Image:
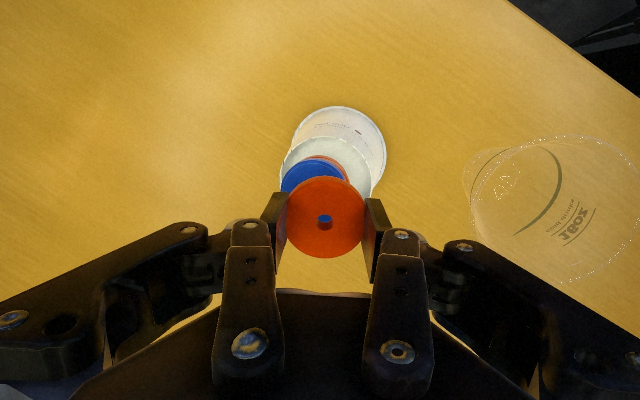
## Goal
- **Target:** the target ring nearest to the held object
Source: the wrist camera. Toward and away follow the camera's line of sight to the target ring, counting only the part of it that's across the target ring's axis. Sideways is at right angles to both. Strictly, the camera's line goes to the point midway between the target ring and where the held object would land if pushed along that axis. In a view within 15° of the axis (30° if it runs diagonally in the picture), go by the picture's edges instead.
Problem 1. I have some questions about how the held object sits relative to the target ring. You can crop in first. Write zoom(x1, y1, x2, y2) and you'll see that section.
zoom(250, 110, 440, 300)
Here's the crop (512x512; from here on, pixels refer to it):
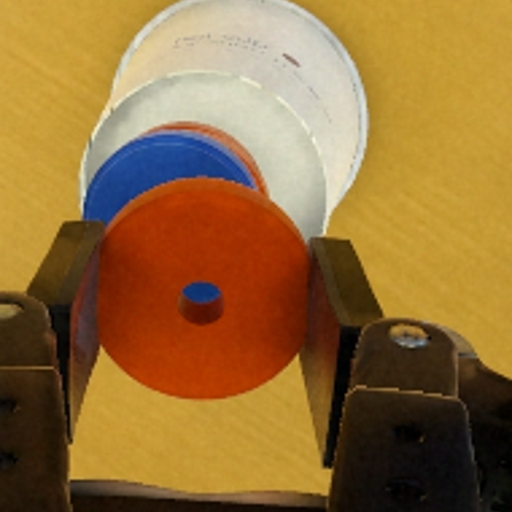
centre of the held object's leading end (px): x=202, y=279
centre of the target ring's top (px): x=169, y=227
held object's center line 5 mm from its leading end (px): x=201, y=291
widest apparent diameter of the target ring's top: 182 px
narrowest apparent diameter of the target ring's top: 170 px
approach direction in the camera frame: [0.13, -0.28, 0.95]
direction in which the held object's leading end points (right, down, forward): [0.03, -0.36, 0.93]
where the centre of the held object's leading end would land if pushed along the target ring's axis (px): x=219, y=230
